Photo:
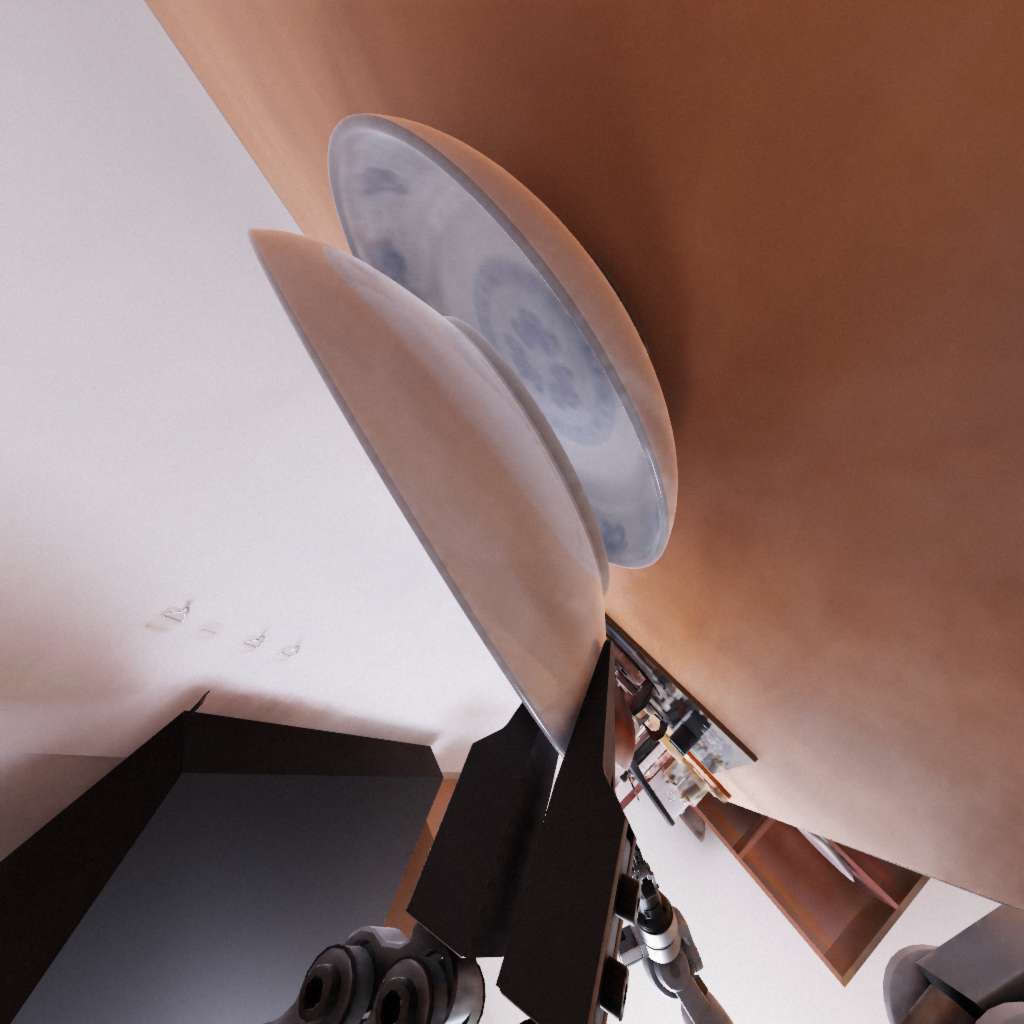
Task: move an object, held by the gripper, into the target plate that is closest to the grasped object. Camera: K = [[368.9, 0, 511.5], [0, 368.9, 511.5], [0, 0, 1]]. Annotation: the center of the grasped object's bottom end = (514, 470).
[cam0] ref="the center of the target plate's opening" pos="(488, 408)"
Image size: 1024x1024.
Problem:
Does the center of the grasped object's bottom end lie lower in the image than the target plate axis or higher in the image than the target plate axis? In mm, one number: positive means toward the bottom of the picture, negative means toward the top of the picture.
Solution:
28.5
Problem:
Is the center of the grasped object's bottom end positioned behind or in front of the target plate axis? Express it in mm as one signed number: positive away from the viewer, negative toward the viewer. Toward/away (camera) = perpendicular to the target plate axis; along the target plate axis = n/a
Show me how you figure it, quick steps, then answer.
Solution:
Leading end at (514, 470), target plate at (488, 408)
Gap along the axis ≈ 12.9 mm
Pushed straight in, it lands at (536, 451)
Its miss has a component of 10.8 px toward the viewer
Scale that way ≈ 0.61 px/mm
Offset = 10.8 / 0.61 = 17.7 mm
Final answer: -17.7
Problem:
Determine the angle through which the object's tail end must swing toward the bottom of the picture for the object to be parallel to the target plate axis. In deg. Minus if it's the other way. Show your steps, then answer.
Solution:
Leading end at (514, 470)
30 mm back along its center line: (454, 504)
If it were straight, that would be at (461, 514)
The difference has a component of 12.1 px toward the top of the picture
At about 2.36 px/mm, that's 12.1 / 2.36 = 5.1 mm
Its tail end leans asin(5.1 / 30) = 10° that way, so its leading end points toward the bottom of the picture
Final answer: 10
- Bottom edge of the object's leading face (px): (582, 592)
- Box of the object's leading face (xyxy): [437, 314, 611, 598]
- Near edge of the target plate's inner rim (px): (559, 302)
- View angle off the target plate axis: 75°
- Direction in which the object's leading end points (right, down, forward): [0.85, -0.51, 0.16]
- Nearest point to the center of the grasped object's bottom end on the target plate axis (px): (467, 425)
